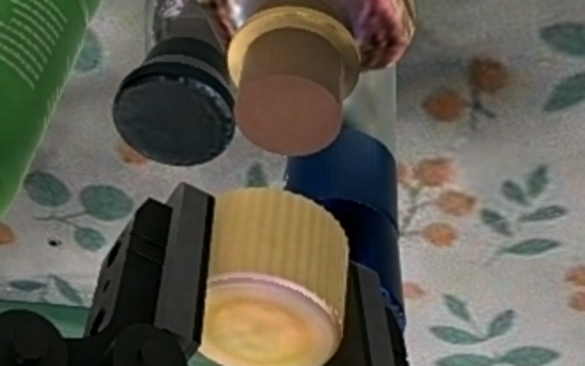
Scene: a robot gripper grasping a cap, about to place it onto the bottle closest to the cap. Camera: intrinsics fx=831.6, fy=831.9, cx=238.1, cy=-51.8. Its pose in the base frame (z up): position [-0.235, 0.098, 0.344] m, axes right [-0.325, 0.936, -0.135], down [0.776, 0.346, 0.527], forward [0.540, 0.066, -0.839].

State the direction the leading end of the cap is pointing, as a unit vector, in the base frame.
[-0.01, 0.02, -1.00]
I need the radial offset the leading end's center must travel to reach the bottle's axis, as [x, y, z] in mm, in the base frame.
[3.1, 1.3, 0.0]
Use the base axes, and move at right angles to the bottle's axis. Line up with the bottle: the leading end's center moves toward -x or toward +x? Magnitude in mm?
3 mm +x
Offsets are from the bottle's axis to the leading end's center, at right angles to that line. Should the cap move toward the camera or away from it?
away
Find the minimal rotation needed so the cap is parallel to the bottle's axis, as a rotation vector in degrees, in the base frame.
[-1, -1, 0]
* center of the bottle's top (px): x=287, y=116
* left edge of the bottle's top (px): x=233, y=109
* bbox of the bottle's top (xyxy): [233, 74, 342, 155]
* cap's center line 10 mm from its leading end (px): x=263, y=284
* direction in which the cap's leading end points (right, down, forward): [0.16, -0.53, 0.83]
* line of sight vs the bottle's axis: 43.6°
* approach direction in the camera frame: [0.14, -0.53, 0.84]
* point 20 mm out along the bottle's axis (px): x=279, y=180
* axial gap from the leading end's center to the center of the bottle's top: 39 mm
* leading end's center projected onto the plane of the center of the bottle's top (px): x=287, y=106
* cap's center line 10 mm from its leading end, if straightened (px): x=264, y=284
